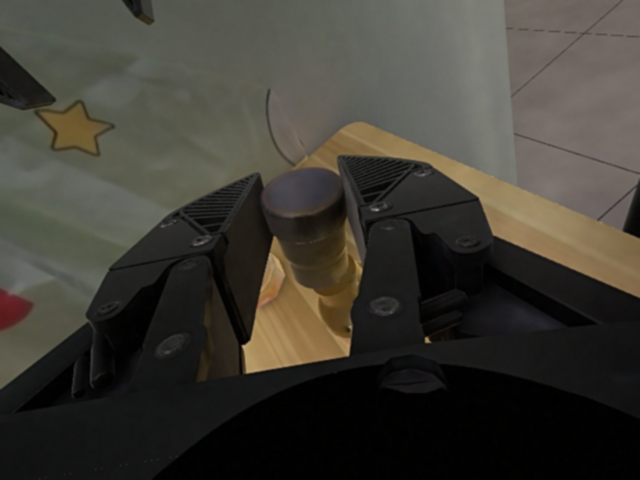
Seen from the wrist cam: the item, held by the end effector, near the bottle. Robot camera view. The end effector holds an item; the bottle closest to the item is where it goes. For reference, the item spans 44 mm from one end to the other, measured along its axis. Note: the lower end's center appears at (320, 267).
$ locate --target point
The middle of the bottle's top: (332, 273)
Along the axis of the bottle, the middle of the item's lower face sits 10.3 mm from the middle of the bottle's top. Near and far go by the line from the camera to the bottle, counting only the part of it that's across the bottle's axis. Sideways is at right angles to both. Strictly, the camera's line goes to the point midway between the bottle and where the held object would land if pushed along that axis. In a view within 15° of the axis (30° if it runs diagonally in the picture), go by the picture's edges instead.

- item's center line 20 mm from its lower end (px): (312, 236)
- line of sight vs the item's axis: 43°
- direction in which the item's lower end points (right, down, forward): [0.18, 0.72, 0.67]
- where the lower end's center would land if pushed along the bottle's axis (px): (329, 277)
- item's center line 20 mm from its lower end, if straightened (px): (299, 244)
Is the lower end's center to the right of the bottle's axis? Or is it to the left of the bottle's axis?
left
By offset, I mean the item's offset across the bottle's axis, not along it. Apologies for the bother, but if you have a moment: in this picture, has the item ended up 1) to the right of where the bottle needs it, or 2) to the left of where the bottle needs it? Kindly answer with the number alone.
2
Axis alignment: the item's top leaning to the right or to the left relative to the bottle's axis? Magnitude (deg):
19° right
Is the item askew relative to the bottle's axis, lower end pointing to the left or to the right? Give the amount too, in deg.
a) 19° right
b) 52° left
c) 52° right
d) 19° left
d
